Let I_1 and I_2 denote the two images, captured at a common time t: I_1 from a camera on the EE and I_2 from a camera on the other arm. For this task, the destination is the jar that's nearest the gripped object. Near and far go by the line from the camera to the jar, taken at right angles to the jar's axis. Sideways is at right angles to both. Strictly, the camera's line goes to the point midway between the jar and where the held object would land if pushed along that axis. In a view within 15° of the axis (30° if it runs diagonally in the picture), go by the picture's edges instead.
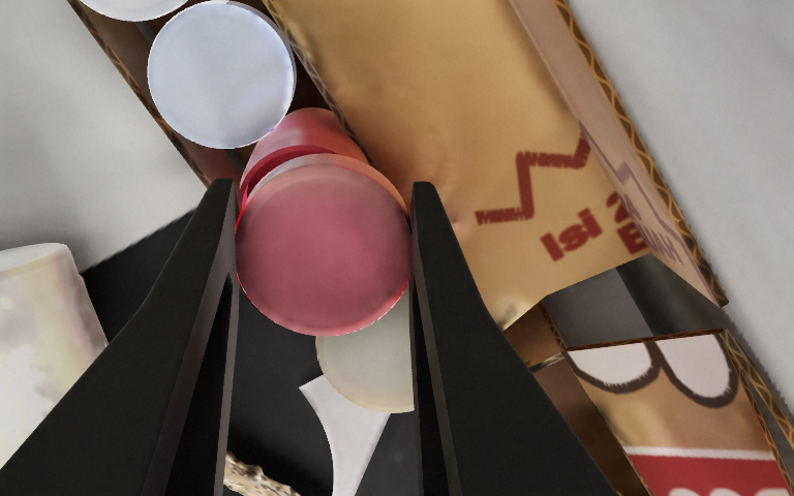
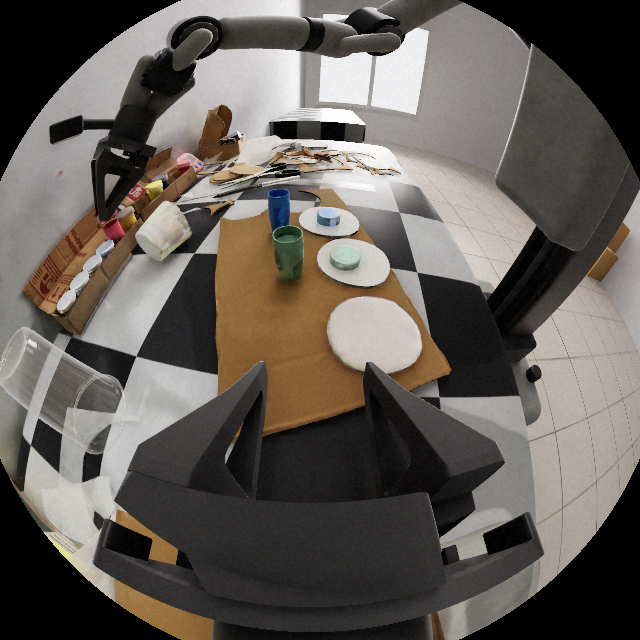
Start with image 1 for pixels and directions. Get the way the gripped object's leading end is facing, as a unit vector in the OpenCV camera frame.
[-0.03, -0.30, 0.95]
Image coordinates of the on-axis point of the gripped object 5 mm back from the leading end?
[324, 246]
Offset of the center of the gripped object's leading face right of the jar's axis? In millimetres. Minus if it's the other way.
+4
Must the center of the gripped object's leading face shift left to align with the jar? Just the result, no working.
Yes
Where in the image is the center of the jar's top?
[305, 211]
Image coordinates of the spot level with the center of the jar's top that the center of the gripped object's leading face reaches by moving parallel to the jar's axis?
[326, 223]
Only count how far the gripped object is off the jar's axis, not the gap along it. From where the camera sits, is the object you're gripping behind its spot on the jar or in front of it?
Behind
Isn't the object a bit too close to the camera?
No
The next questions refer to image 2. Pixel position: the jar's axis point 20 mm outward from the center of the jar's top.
[104, 212]
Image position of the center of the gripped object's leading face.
[108, 217]
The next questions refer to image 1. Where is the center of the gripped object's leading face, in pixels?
[325, 238]
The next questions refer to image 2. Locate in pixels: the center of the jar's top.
[109, 224]
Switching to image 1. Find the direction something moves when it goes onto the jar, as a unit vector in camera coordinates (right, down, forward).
[-0.05, -0.31, 0.95]
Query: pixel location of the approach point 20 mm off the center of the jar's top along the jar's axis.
[300, 245]
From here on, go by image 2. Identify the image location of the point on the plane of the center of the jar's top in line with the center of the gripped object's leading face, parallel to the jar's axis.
[110, 222]
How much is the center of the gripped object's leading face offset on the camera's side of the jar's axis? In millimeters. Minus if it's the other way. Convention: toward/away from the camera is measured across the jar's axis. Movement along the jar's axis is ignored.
-4
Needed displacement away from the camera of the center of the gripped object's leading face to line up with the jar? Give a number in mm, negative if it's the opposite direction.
-4
